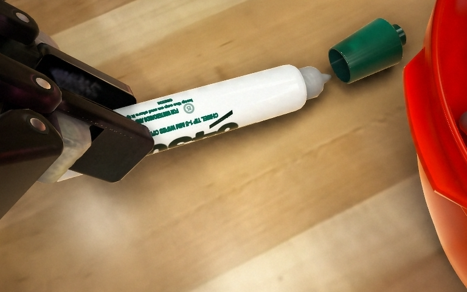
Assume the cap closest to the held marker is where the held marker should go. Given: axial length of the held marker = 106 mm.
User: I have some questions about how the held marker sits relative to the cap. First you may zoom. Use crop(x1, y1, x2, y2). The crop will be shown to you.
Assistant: crop(210, 10, 380, 180)
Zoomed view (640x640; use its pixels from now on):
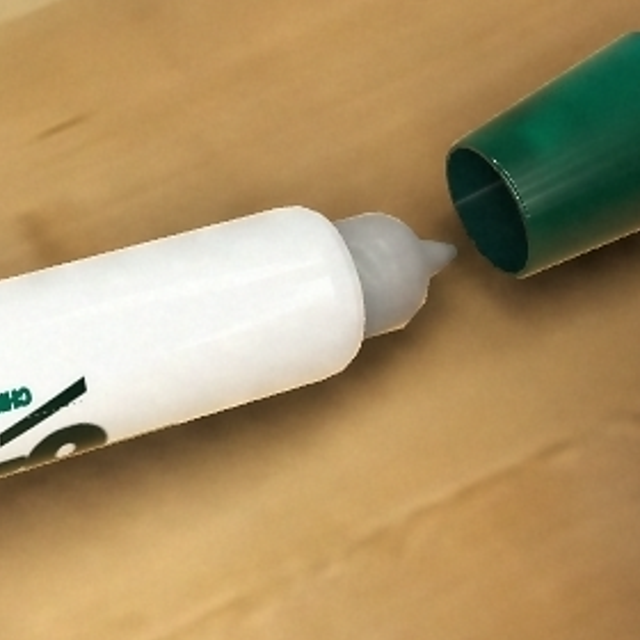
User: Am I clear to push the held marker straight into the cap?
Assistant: Not yet. Swing the held marker's tail end 10° down in the image and 8° farther from the camera, pivoting on its leading end. Shift the held marker 2.0 mm up in the image and 1.4 mm closer to the camera. Then push it straight in.
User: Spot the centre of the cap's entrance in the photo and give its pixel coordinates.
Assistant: (487, 211)
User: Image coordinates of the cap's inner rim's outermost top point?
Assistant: (455, 149)
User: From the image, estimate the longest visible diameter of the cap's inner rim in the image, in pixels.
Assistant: 137
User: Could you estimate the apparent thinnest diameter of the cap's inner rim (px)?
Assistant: 56
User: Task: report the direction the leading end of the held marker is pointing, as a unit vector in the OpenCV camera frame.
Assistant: [0.91, -0.28, 0.31]
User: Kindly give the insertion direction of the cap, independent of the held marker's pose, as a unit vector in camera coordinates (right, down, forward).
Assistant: [0.87, -0.46, 0.17]
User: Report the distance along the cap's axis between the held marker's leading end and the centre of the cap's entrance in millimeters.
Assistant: 4.5 mm
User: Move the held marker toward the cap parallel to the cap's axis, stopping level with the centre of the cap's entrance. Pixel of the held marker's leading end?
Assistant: (491, 231)
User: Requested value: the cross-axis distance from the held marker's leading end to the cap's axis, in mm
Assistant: 2.4
